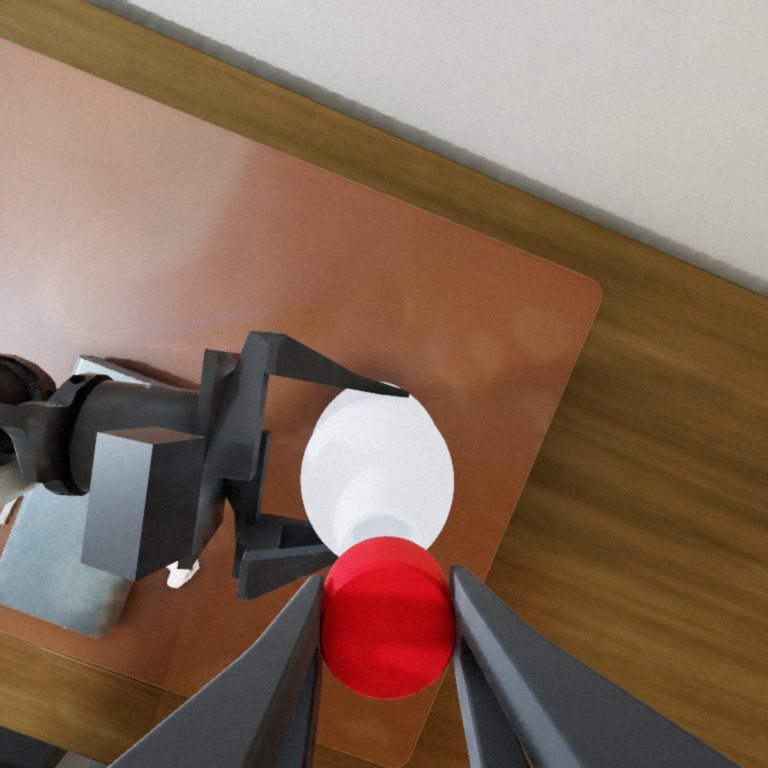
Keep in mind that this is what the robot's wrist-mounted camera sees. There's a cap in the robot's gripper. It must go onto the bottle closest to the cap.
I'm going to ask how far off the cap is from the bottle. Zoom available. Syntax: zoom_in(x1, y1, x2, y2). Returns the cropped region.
zoom_in(250, 500, 480, 730)
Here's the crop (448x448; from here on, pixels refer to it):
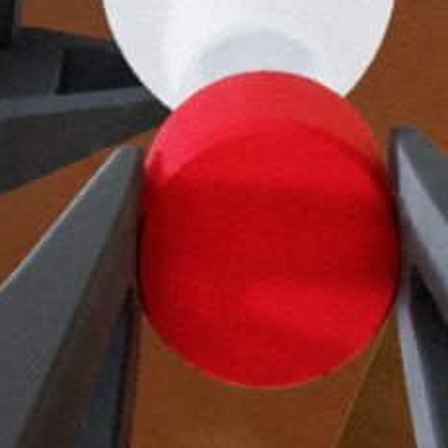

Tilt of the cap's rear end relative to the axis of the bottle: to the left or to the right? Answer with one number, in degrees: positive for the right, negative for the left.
0

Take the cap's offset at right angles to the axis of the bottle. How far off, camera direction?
3.1 mm too far from the camera.

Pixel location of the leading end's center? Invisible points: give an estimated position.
(264, 189)

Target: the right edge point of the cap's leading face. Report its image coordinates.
(385, 179)

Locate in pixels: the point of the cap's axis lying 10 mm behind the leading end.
(267, 232)

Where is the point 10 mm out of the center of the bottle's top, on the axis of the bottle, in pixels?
(260, 130)

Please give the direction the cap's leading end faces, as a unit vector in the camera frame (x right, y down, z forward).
[-0.03, -0.03, 1.00]

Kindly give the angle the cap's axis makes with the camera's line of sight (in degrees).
27

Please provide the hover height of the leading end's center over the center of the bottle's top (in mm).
20.3

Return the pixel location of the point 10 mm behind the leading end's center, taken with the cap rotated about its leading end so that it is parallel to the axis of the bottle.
(267, 232)

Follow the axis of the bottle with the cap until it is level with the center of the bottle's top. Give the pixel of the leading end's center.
(259, 121)

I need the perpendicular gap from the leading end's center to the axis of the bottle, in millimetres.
3.1
